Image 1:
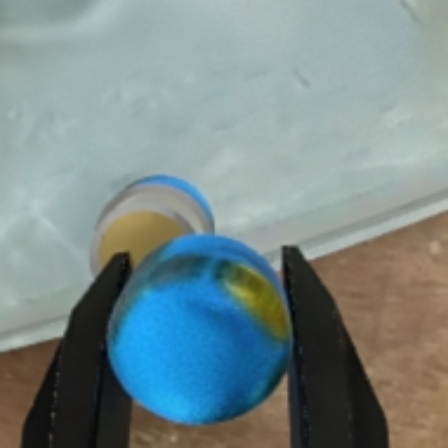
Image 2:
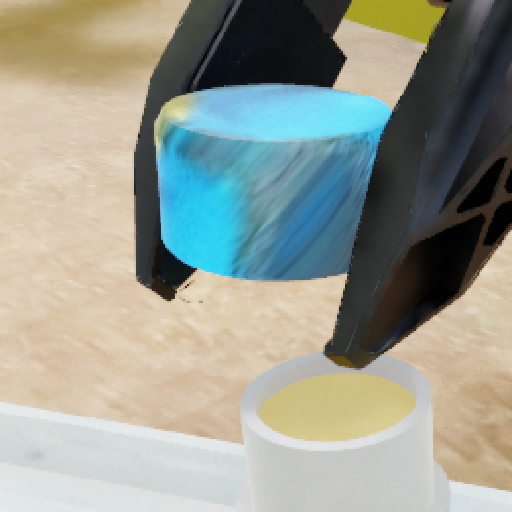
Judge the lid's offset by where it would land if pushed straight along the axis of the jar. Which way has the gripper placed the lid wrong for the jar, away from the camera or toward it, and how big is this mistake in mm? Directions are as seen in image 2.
Away from the camera, 14.6 mm.
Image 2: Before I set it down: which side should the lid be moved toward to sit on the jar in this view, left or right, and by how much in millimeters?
Right, 5.7 millimeters
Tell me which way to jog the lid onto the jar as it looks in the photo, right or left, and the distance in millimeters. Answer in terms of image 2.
Right, 5.7 millimeters
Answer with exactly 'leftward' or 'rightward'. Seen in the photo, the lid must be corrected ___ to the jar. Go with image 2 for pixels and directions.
rightward
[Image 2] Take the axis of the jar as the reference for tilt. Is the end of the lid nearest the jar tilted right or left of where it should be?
left
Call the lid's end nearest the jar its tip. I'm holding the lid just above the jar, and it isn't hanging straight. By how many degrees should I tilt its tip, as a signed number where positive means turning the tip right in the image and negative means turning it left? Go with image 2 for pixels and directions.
4°
